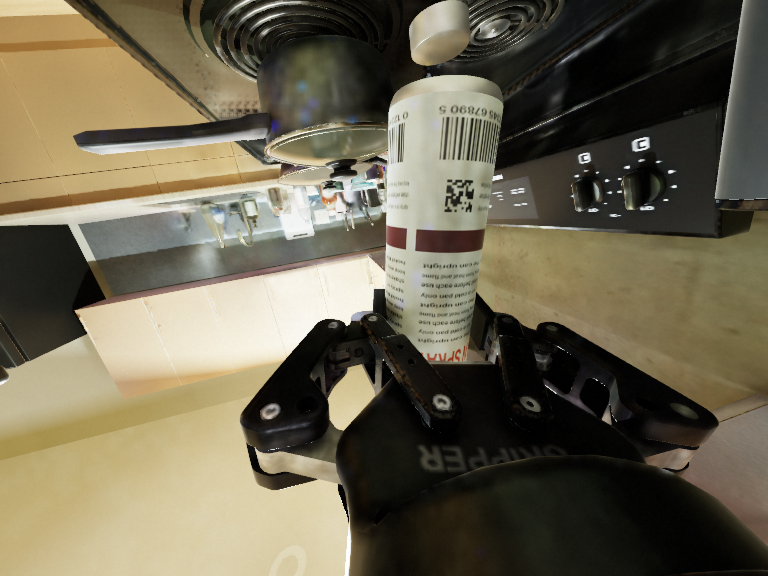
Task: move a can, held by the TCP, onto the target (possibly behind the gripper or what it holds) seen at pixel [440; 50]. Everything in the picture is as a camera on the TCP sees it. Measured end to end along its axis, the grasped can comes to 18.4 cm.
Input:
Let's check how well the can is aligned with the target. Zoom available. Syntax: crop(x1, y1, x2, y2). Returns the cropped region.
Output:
crop(270, 0, 650, 380)
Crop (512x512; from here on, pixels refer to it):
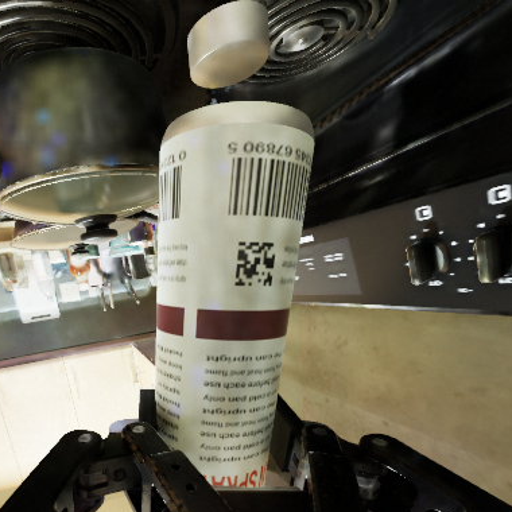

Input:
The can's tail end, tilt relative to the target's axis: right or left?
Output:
Left

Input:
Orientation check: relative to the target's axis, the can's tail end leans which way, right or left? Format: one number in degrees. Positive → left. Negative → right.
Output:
10

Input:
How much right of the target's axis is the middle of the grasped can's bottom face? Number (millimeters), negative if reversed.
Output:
1

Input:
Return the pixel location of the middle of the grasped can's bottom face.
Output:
(235, 132)

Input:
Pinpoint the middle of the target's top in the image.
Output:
(229, 67)

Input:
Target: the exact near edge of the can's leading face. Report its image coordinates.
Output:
(233, 99)

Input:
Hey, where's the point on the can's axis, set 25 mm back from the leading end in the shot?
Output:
(229, 211)

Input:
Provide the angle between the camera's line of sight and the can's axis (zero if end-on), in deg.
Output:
72

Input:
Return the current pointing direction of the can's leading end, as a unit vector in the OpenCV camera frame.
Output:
[0.02, -0.94, -0.33]

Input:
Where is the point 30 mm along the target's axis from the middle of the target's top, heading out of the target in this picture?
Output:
(236, 168)

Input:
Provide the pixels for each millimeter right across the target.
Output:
3.2

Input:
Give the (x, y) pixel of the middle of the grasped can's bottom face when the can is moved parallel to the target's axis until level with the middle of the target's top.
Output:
(230, 67)

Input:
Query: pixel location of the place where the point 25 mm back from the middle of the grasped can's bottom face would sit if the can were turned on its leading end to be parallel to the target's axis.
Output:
(241, 210)
